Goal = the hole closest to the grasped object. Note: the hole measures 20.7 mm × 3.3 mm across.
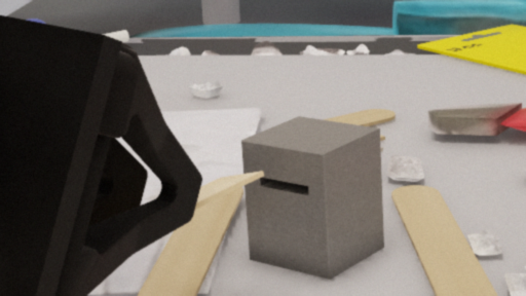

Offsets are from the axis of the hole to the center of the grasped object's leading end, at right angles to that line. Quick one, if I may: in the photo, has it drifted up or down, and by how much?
Up, 8.7 mm
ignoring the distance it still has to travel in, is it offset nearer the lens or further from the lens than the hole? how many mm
nearer the lens, 6.3 mm
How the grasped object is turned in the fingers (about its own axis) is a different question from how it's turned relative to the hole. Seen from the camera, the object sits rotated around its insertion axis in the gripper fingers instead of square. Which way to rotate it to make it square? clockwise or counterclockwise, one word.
clockwise
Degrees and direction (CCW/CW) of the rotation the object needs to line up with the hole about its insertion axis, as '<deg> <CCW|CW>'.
16 CW
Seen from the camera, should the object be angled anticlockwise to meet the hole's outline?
No
